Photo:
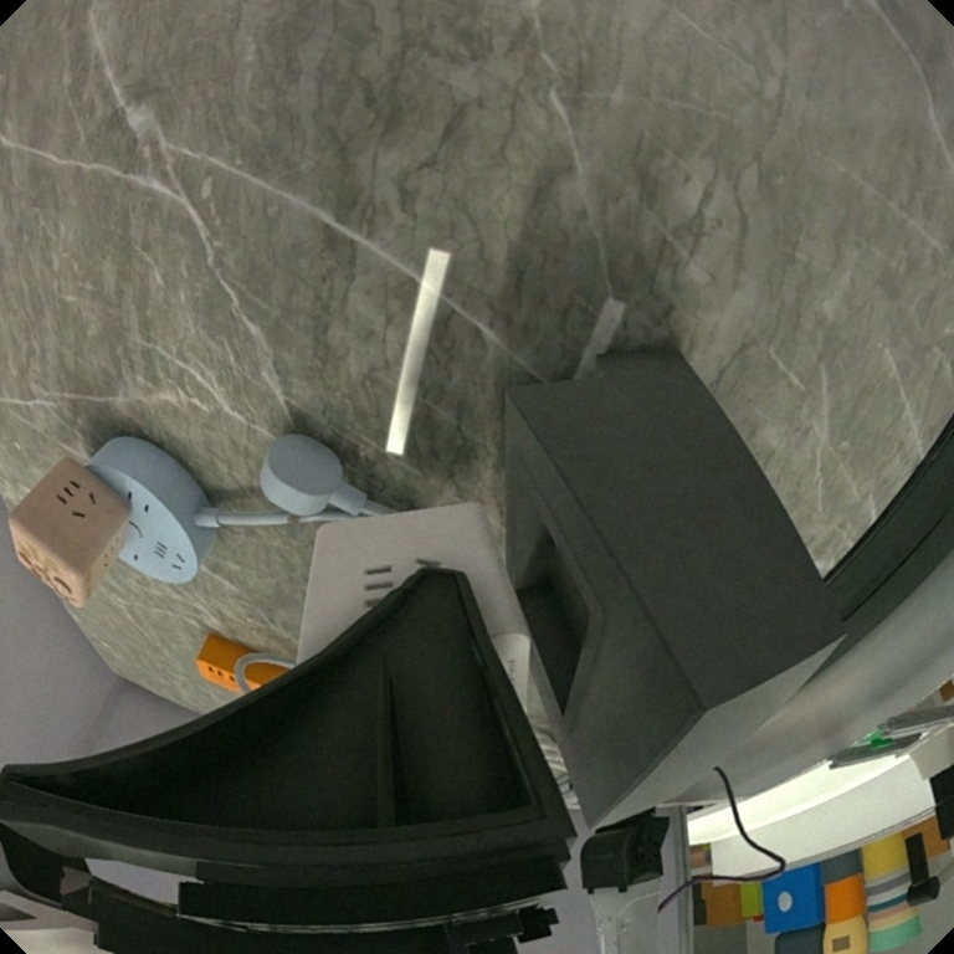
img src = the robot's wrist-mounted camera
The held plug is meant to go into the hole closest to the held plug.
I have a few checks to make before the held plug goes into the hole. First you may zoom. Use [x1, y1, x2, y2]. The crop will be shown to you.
[320, 360, 760, 800]
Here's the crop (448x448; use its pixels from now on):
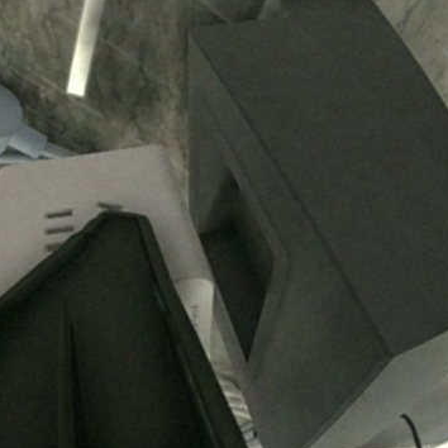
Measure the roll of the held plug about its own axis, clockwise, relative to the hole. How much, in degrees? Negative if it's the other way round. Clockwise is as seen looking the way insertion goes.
-5
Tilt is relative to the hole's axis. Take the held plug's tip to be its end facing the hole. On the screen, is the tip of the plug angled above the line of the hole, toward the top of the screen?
No
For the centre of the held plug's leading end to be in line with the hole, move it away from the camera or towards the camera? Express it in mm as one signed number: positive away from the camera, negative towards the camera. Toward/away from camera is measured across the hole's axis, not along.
-6
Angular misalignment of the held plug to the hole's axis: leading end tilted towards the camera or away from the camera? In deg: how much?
Towards, 1 degree
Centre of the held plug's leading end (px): (189, 264)
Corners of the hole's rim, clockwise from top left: (200, 112), (275, 258), (247, 364), (197, 235)
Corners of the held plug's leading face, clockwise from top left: (168, 145), (215, 278), (209, 378), (174, 255)
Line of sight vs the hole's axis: 76 degrees
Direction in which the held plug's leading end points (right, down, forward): [0.98, -0.14, 0.12]
